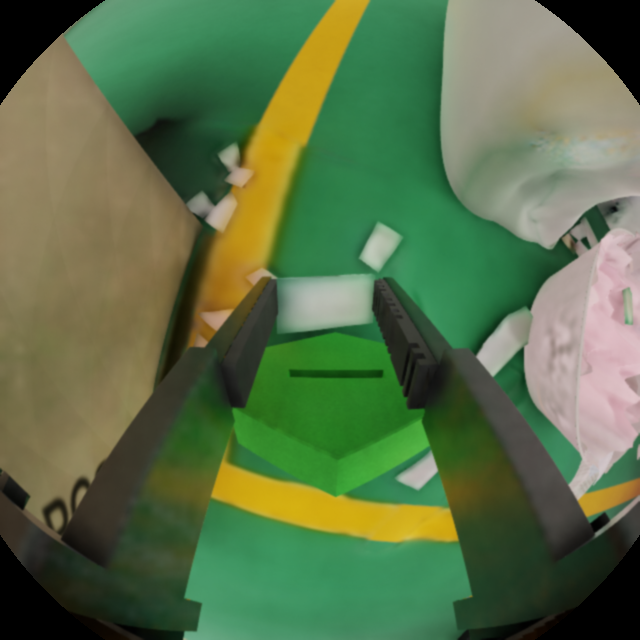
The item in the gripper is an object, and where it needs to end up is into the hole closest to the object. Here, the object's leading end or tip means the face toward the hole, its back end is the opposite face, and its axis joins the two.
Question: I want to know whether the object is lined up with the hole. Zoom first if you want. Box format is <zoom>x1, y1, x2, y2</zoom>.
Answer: <zoom>180, 210, 410, 440</zoom>
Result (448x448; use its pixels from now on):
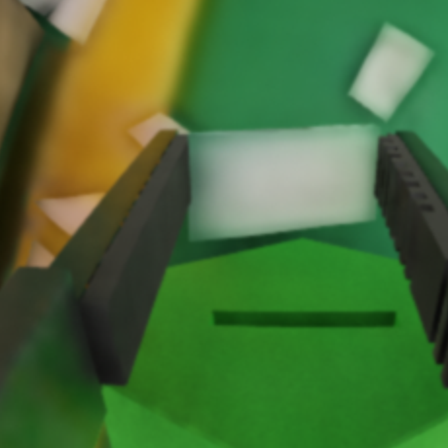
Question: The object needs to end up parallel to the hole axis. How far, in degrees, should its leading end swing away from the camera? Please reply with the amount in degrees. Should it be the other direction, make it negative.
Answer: -1
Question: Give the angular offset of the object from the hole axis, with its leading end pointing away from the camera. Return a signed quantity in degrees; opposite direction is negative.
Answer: +1
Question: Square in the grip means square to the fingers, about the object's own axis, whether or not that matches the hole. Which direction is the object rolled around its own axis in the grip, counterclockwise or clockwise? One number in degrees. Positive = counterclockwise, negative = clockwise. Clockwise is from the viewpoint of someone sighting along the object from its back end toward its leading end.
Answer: +12
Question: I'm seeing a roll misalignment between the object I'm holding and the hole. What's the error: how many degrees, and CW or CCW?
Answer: 13° CCW
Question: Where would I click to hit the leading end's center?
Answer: (284, 230)
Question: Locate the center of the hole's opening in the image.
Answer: (304, 319)
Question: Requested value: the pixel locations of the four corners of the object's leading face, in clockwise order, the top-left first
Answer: (188, 235), (370, 220), (375, 225), (189, 241)
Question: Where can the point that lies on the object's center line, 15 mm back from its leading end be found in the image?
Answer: (283, 157)
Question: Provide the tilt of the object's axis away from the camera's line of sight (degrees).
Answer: 67°
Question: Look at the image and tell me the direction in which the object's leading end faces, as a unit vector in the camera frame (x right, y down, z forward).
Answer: [0.01, 0.93, 0.36]
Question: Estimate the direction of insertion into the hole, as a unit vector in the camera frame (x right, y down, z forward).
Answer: [0.01, 0.94, 0.35]
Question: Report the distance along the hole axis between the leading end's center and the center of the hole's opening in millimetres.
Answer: 21 mm
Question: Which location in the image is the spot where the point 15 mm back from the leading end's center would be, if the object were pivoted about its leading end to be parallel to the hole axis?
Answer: (283, 157)
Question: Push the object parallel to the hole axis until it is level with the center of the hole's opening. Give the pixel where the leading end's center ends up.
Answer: (284, 319)
